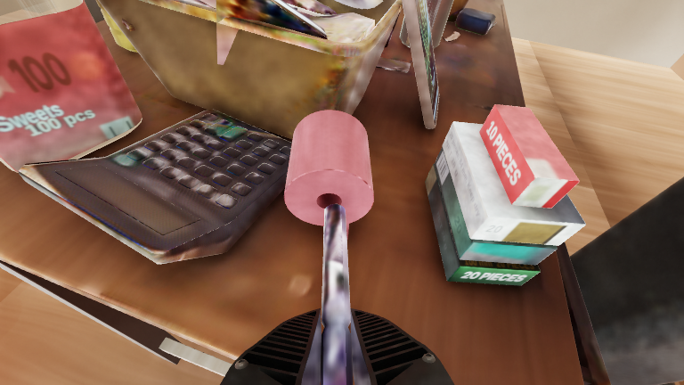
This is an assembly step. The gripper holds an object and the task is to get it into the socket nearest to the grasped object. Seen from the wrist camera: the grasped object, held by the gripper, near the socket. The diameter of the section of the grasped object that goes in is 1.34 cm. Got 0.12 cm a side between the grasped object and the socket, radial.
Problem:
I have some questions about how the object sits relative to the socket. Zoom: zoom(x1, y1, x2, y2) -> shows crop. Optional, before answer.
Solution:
zoom(290, 150, 410, 270)
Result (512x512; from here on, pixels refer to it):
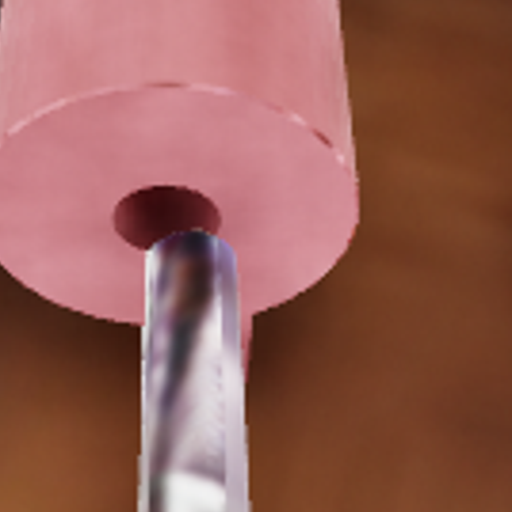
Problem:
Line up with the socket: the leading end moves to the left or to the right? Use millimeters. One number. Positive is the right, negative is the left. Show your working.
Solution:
Leading end at (191, 247), socket at (166, 220)
Gap along the axis ≈ 1.8 mm
Pushed straight in, it lands at (191, 237)
Its miss has a component of 25.3 px to the right
Scale that way ≈ 6.87 px/mm
Offset = 25.3 / 6.87 = 3.7 mm
Answer: -3.7
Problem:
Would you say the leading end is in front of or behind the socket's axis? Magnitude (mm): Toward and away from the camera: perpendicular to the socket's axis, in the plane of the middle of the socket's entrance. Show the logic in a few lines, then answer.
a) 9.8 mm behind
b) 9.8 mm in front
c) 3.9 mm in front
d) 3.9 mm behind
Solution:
Leading end at (191, 247), socket at (166, 220)
Gap along the axis ≈ 1.8 mm
Pushed straight in, it lands at (191, 237)
Its miss has a component of 16.7 px away from the viewer
Scale that way ≈ 4.23 px/mm
Offset = 16.7 / 4.23 = 3.9 mm
Answer: d
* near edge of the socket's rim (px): (166, 185)
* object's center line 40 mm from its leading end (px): (194, 497)
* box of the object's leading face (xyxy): [153, 223, 229, 270]
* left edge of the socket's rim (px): (111, 219)
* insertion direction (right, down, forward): [-0.01, -0.76, 0.65]
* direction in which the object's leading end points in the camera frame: [-0.02, -0.75, 0.66]
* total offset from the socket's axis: 5.4 mm
